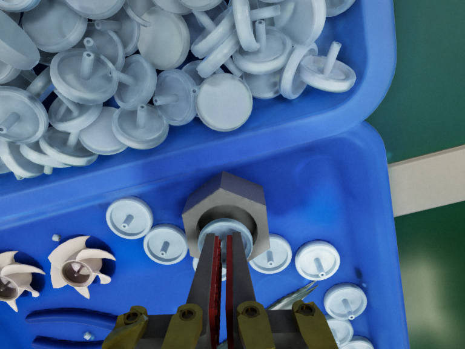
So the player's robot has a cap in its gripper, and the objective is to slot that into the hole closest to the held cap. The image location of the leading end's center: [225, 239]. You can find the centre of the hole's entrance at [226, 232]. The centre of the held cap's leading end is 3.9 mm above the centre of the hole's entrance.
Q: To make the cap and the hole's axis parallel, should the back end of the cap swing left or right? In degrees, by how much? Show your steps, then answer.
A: Leading end at [225, 239]
10 mm back along its center line: [224, 250]
If it were straight, that would be at [224, 249]
The difference has a component of 0.0 px left
At about 1.76 px/mm, that's 0.0 / 1.76 = 0.0 mm
Its back end leans asin(0.0 / 10) = 0° that way
Answer: 0°

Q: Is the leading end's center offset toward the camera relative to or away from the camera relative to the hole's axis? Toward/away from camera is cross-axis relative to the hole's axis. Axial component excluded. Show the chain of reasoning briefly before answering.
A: Leading end at [225, 239], hole at [226, 232]
Gap along the axis ≈ 3.9 mm
Pushed straight in, it lands at [226, 236]
Its miss has a component of 4.1 px away from the camera
Scale that way ≈ 1.43 px/mm
Offset = 4.1 / 1.43 = 2.9 mm
Answer: away
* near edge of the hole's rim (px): [228, 204]
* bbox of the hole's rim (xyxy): [196, 204, 257, 258]
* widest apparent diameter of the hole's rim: 62 px
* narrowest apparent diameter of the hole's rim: 53 px
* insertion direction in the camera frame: [0.02, -0.35, 0.94]
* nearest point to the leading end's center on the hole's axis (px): [226, 235]
